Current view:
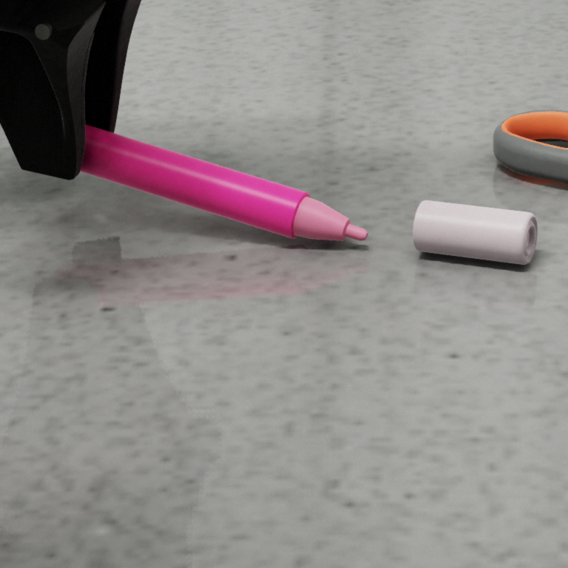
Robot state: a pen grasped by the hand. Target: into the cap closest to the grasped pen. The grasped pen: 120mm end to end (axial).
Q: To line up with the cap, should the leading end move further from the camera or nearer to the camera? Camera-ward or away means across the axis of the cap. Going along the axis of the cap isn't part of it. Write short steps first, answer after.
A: Leading end at (366, 236), cap at (421, 225)
Gap along the axis ≈ 16.9 mm
Pushed straight in, it lands at (416, 242)
Its miss has a component of 2.9 px nearer to the camera
Scale that way ≈ 1.04 px/mm
Offset = 2.9 / 1.04 = 2.8 mm
Answer: further
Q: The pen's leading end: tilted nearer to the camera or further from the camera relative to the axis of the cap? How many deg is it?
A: further, 7°
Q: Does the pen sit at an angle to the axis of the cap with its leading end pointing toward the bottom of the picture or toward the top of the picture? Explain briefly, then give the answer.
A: Leading end at (366, 236)
50 mm back along its center line: (223, 191)
If it were straight, that would be at (225, 218)
The difference has a component of 26.0 px toward the top of the picture
At about 3.06 px/mm, that's 26.0 / 3.06 = 8.5 mm
Its rear end leans asin(8.5 / 50) = 10° that way, so its leading end points toward the bottom of the picture
Answer: down
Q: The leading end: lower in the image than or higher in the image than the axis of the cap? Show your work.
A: Leading end at (366, 236), cap at (421, 225)
Gap along the axis ≈ 16.9 mm
Pushed straight in, it lands at (416, 242)
Its miss has a component of 17.5 px toward the bottom of the picture
Scale that way ≈ 3.18 px/mm
Offset = 17.5 / 3.18 = 5.5 mm
Answer: lower
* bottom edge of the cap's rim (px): (418, 248)
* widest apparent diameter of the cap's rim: 46 px
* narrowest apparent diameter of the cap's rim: 15 px
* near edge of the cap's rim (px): (414, 224)
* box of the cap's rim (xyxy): [413, 202, 429, 248]
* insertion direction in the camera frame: [0.91, 0.13, -0.39]
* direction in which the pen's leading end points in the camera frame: [0.91, 0.30, -0.27]
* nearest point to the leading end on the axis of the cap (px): (371, 219)
